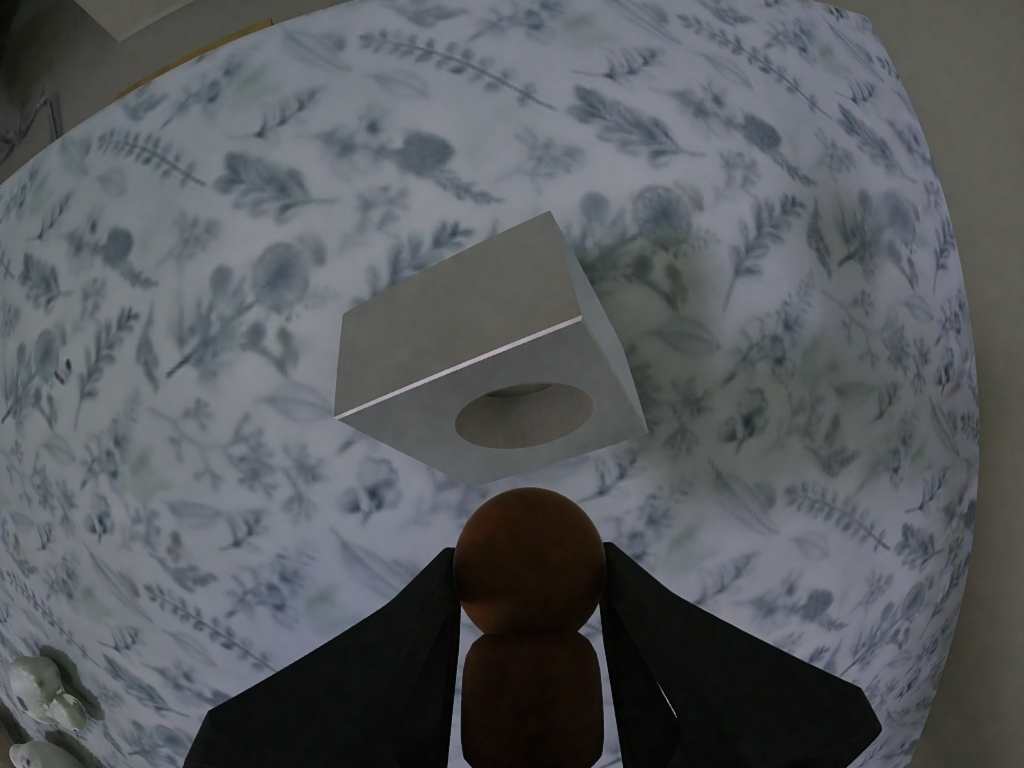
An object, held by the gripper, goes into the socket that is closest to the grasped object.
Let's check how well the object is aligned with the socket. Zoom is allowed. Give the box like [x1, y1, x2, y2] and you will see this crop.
[260, 248, 780, 768]
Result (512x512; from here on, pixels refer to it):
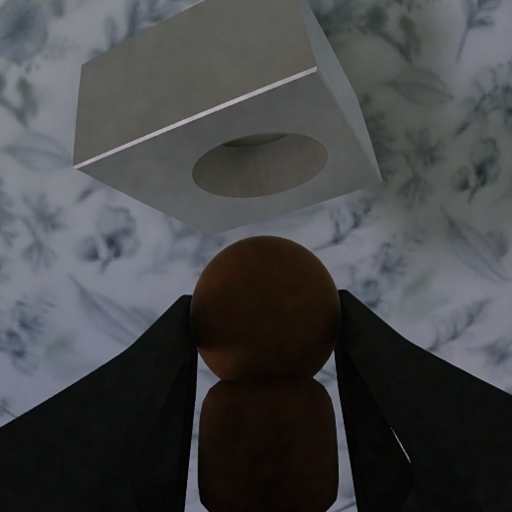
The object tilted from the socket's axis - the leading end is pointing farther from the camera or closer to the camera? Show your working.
Leading end at (263, 238)
50 mm back along its center line: (268, 440)
If it were straight, that would be at (295, 438)
The difference has a component of 0.8 px farther from the camera
At about 0.56 px/mm, that's 0.8 / 0.56 = 1.4 mm
Its back end leans asin(1.4 / 50) = 2° that way, so its leading end points closer to the camera
So: closer
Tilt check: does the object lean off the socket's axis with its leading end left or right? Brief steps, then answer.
Leading end at (263, 238)
50 mm back along its center line: (268, 440)
If it were straight, that would be at (295, 438)
The difference has a component of 27.1 px left
At about 4.43 px/mm, that's 27.1 / 4.43 = 6.1 mm
Its back end leans asin(6.1 / 50) = 7° that way, so its leading end points right
So: right
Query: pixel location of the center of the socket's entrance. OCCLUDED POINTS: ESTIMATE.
(260, 169)
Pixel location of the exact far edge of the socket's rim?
(264, 195)
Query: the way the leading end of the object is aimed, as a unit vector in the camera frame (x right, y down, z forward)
[-0.01, -0.87, 0.49]
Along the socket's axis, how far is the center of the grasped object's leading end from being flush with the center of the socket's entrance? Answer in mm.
18.5 mm
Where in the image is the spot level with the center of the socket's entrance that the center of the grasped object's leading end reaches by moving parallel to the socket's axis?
(253, 172)
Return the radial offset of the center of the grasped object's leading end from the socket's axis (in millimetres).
2.5 mm
